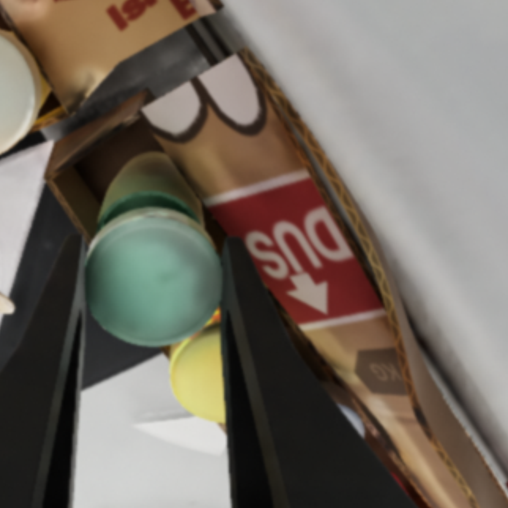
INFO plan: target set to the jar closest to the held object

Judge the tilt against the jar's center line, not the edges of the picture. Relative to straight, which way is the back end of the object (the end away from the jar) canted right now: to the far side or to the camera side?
Camera side
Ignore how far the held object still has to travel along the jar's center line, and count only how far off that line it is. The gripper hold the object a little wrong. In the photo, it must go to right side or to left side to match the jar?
Left side
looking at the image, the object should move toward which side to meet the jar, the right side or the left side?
the left side
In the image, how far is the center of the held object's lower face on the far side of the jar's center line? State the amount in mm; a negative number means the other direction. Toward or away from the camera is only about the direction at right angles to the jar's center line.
5.4
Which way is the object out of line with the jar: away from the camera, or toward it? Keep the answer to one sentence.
It is out of line away from the camera.
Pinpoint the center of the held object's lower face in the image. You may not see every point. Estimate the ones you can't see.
[152, 271]
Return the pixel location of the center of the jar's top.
[149, 242]
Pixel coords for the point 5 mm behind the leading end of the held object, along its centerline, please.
[153, 278]
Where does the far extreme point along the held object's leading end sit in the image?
[148, 331]
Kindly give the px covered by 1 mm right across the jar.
4.3
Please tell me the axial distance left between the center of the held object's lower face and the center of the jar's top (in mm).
4.6
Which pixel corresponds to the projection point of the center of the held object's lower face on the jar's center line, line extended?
[149, 249]
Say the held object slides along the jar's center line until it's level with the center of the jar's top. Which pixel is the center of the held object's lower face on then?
[153, 263]
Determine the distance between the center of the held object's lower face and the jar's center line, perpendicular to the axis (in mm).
5.5
